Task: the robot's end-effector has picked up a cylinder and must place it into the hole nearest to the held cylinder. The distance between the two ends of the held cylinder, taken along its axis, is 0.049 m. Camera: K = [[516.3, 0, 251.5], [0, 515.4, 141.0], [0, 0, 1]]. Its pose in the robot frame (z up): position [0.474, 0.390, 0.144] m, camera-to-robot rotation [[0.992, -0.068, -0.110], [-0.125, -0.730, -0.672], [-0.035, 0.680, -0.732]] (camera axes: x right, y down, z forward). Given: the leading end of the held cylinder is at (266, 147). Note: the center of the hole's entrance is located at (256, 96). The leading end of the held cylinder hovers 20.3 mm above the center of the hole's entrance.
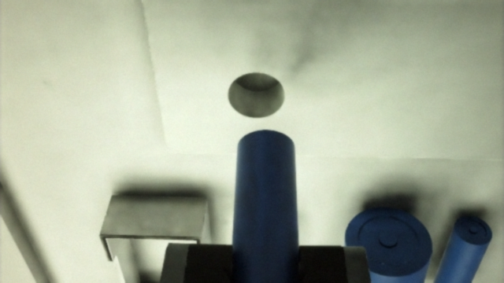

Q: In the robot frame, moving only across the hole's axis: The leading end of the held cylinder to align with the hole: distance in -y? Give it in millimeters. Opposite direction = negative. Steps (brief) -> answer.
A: Move right ≈ -3.3 mm, along [0.99, -0.14, 0.00]
Move away from the camera ≈ -2.1 mm, along [-0.14, -0.99, 0.00]
y: -3.3 × -0.14 + -2.1 × -0.99 = 2.5 mm
Answer: -2.5
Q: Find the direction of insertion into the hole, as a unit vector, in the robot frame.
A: [0.00, 0.00, -1.00]
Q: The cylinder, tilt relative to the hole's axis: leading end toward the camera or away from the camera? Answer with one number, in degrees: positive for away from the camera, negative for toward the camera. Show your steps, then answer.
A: If it were straight, the cylinder would be seen about 44° from end-on
It's seen about 51° from end-on
Its tail end leans 51 - 44 = 7° away from the camera, so its leading end points toward the camera
Answer: -7
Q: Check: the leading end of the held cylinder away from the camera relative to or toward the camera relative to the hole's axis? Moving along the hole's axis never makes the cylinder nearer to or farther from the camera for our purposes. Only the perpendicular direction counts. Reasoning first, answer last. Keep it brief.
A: Leading end at (266, 147), hole at (256, 96)
Gap along the axis ≈ 20.3 mm
Pushed straight in, it lands at (267, 102)
Its miss has a component of 5.3 px away from the camera
Scale that way ≈ 2.58 px/mm
Offset = 5.3 / 2.58 = 2.1 mm
Answer: away
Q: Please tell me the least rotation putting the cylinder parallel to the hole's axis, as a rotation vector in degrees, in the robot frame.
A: [-7, 0, 0]
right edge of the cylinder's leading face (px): (294, 148)
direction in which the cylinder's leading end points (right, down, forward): [0.02, -0.76, 0.64]
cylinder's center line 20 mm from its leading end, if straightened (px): (264, 202)
